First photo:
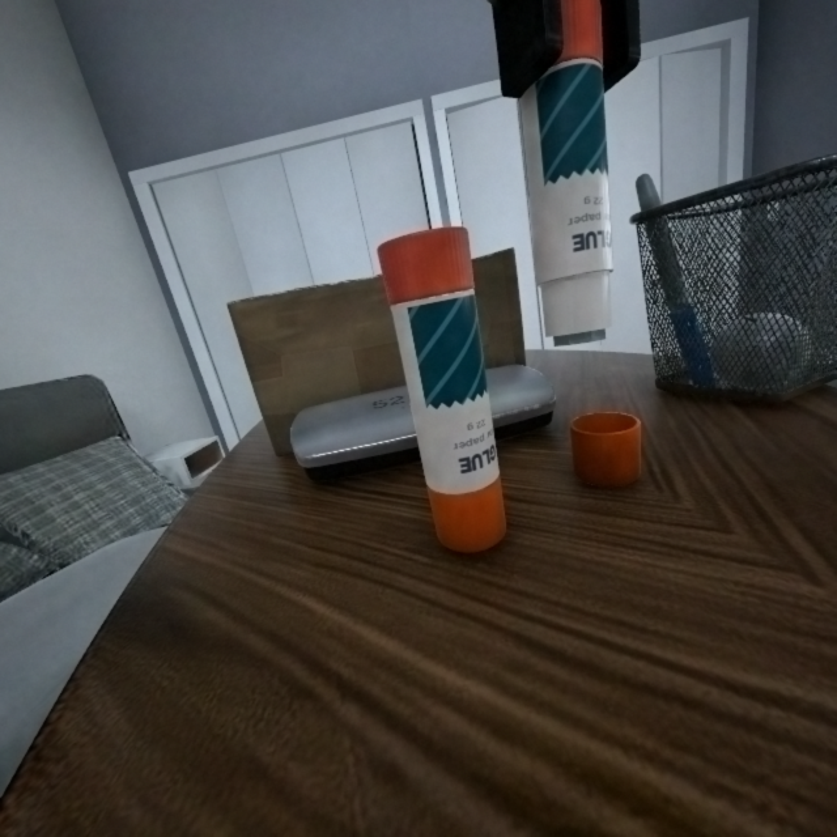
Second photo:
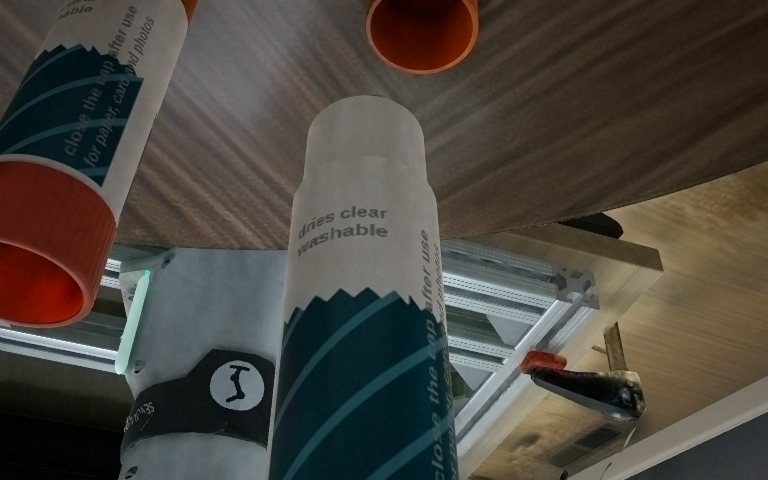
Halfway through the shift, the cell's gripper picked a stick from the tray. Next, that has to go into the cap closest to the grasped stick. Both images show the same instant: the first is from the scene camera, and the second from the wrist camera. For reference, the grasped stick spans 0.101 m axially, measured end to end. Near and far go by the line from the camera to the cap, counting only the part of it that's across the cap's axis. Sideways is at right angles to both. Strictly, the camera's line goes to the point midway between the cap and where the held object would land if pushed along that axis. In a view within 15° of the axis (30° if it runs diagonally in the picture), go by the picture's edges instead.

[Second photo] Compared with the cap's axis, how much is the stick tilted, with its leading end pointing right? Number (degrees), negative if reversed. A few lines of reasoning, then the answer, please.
Leading end at [365, 131]
50 mm back along its center line: [363, 328]
If it were straight, that would be at [343, 342]
The difference has a component of 18.9 px right
At about 6.23 px/mm, that's 18.9 / 6.23 = 3.0 mm
Its back end leans asin(3.0 / 50) = 3° that way, so its leading end points left
So: -3

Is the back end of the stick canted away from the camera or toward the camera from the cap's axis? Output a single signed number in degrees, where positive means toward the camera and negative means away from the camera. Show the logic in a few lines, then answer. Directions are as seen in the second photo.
If it were straight, the stick would be seen about 43° from end-on
It's seen about 38° from end-on
Its back end leans 43 - 38 = 5° toward the camera, so its leading end points away from the camera
So: +5
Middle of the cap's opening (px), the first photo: [603, 422]
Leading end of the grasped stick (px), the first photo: [578, 342]
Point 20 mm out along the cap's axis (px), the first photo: [601, 375]
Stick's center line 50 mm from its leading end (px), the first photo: [567, 200]
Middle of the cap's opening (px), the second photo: [421, 29]
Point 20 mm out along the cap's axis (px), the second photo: [419, 85]
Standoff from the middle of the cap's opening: 35.6 mm
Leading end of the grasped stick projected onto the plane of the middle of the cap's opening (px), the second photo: [376, 25]
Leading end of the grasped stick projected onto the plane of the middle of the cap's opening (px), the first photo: [584, 429]

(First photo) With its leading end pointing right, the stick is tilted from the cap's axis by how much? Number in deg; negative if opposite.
+1

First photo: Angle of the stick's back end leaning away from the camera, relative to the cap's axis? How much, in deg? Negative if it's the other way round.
+6

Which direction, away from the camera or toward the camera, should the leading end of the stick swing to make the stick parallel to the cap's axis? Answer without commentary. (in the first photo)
Away
